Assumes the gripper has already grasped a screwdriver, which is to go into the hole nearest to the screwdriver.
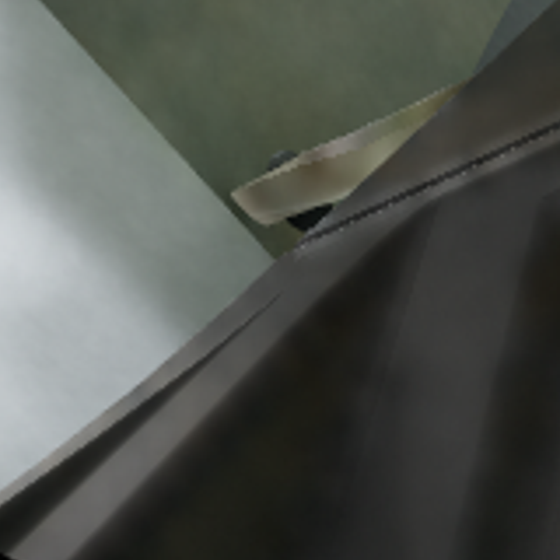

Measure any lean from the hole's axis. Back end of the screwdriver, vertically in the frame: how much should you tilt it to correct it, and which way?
3°, up
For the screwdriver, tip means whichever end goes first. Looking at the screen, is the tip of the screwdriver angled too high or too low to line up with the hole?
Too high
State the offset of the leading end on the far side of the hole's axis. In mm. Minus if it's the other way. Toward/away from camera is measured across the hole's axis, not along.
-5.8
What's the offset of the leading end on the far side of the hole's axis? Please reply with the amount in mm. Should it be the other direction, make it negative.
-5.8
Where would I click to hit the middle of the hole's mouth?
(300, 192)
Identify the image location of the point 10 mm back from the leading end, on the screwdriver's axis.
(358, 160)
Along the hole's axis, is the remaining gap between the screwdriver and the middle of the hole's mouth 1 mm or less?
yes
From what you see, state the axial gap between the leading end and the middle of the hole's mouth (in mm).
0.6 mm
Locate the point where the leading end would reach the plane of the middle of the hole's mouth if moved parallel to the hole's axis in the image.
(241, 213)
